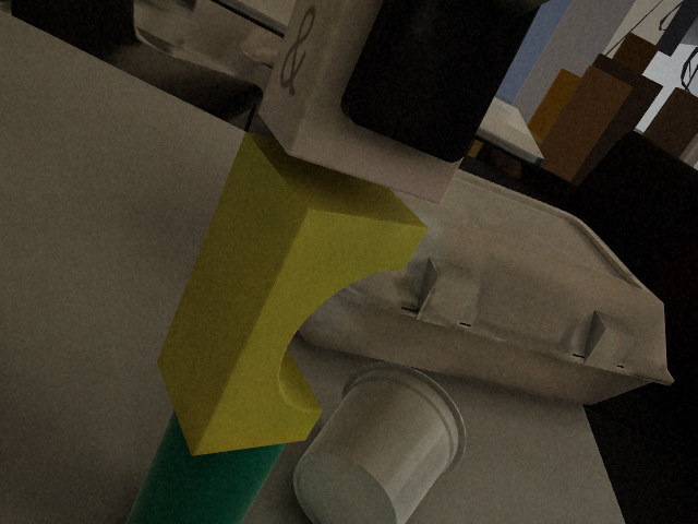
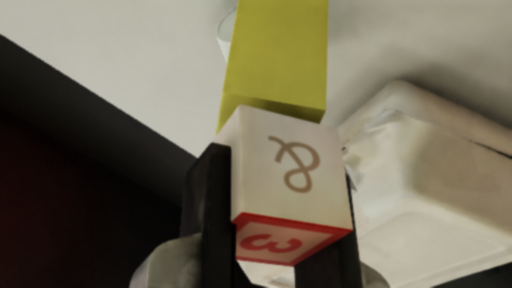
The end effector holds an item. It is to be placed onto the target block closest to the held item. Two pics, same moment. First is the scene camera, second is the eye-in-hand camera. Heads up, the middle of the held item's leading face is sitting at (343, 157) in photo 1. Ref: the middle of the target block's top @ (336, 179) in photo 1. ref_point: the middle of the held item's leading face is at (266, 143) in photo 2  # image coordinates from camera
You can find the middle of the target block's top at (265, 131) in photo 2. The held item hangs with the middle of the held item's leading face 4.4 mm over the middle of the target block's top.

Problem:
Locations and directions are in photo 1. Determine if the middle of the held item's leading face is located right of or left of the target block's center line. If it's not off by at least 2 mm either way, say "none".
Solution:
none
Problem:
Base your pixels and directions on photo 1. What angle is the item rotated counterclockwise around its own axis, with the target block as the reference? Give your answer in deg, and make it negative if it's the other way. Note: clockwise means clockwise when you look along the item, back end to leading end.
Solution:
-17
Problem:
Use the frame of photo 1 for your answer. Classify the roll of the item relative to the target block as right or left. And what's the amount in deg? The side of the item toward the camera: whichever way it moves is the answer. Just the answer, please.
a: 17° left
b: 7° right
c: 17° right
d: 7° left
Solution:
a
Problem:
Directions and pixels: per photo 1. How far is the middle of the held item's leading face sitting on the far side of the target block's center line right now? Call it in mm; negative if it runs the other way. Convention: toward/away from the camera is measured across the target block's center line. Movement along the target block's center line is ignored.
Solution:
0.2
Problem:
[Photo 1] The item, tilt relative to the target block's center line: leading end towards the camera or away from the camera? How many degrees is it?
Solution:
7° towards
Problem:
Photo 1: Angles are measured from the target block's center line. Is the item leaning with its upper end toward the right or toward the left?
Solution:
Its upper end is leaning toward the left.
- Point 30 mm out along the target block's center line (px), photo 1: (409, 28)
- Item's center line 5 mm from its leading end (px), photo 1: (353, 132)
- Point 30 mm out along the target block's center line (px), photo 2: (255, 225)
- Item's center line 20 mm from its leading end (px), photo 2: (269, 207)
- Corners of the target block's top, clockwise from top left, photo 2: (221, 91), (327, 110), (302, 164), (212, 149)
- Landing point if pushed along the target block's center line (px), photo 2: (267, 131)
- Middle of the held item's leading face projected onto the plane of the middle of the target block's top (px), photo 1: (334, 177)
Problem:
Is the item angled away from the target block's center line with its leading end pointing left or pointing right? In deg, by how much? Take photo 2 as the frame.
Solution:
8° left
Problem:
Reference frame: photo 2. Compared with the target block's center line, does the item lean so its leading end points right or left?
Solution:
Left
